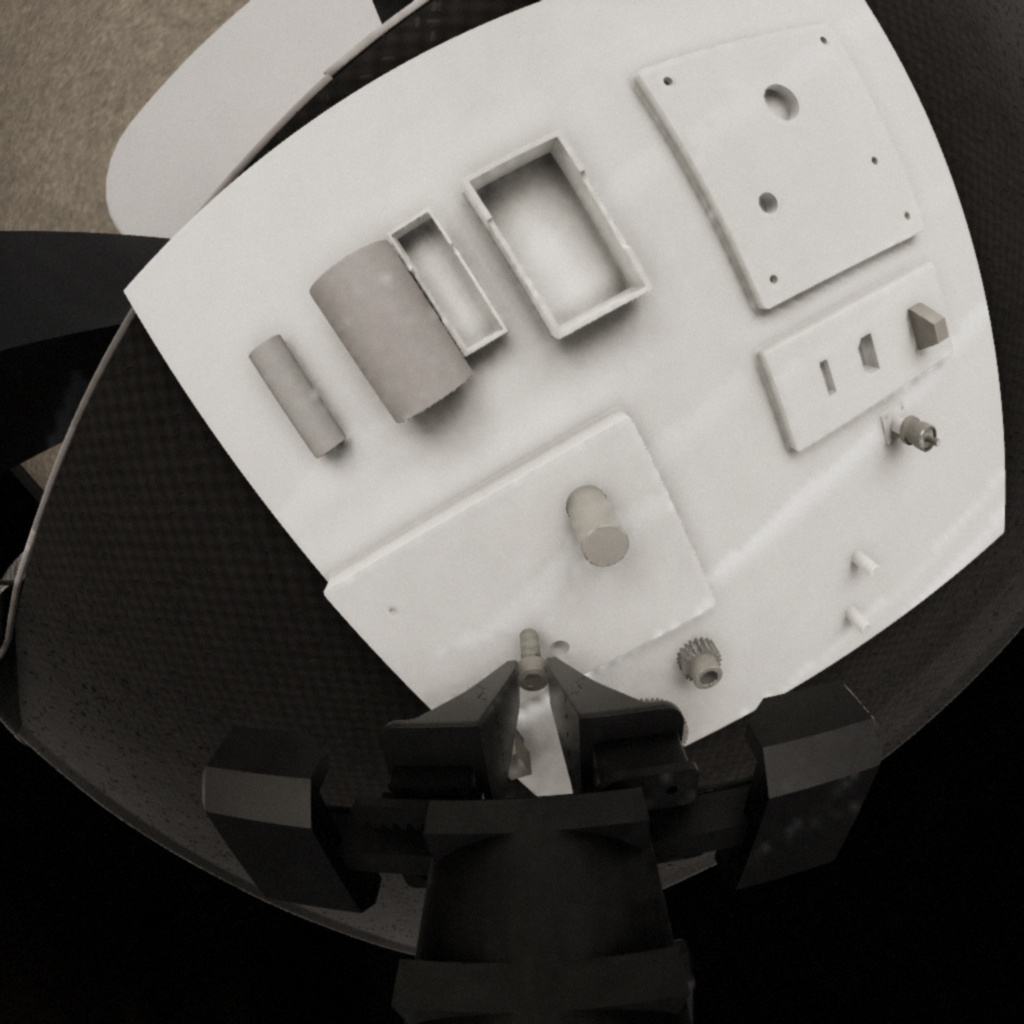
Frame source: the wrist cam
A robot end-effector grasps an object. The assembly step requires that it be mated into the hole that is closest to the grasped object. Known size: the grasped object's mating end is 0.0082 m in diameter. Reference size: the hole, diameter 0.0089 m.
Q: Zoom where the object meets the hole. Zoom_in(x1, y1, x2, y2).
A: zoom_in(440, 550, 590, 700)
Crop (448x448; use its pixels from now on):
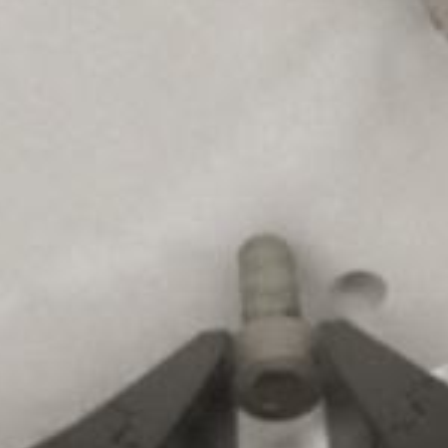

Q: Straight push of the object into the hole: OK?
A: No. Shift the object 12.8 mm right and 16.5 mm away from the camera. Then push it straight in.

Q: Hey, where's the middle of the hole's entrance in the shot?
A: (357, 294)

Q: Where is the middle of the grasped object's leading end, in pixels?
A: (265, 255)

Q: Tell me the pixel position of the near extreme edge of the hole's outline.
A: (354, 272)

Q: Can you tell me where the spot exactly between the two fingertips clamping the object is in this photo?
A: (284, 346)

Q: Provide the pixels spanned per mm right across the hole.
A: 6.4

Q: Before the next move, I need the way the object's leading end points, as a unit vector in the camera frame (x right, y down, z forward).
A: [-0.04, -0.42, 0.91]

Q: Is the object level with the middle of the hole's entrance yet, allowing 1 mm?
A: No

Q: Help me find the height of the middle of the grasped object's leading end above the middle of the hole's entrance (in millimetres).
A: 7.2 mm

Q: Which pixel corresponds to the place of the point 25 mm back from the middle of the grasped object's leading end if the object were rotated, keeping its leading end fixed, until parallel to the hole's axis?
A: (279, 369)

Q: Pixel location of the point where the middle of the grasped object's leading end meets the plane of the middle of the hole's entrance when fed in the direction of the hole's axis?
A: (261, 225)
